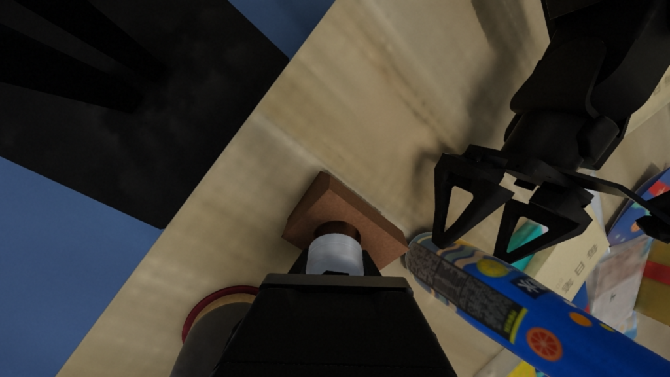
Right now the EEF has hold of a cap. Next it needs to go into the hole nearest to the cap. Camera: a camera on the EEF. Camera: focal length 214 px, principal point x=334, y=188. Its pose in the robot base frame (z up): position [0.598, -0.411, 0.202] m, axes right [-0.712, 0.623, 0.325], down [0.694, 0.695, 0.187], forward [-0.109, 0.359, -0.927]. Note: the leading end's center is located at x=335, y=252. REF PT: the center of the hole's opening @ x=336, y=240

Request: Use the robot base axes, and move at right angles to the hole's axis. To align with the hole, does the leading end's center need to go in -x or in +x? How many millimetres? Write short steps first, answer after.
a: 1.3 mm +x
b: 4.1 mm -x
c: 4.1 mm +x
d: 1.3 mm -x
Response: Move right ≈ 0.7 mm, along [-0.68, 0.64, 0.35]
Move away from the camera ≈ 8.1 mm, along [0.57, 0.77, -0.29]
x: 0.7 × -0.68 + 8.1 × 0.57 = 4.1 mm
Final answer: c

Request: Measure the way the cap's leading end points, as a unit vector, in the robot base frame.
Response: [-0.48, -0.06, -0.88]

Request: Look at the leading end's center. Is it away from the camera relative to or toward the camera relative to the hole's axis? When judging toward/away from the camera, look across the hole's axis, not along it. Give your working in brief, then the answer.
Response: Leading end at x=335, y=252, hole at x=336, y=240
Gap along the axis ≈ 22.7 mm
Pushed straight in, it lands at x=336, y=232
Its miss has a component of 7.2 px toward the camera
Scale that way ≈ 0.88 px/mm
Offset = 7.2 / 0.88 = 8.2 mm
Final answer: Toward

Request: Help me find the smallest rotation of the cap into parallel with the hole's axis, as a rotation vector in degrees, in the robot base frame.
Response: [3, -2, -1]
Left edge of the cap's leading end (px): x=308, y=251
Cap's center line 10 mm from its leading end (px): x=335, y=263
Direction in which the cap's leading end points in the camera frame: [0.02, -0.54, 0.84]
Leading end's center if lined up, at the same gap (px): x=335, y=259
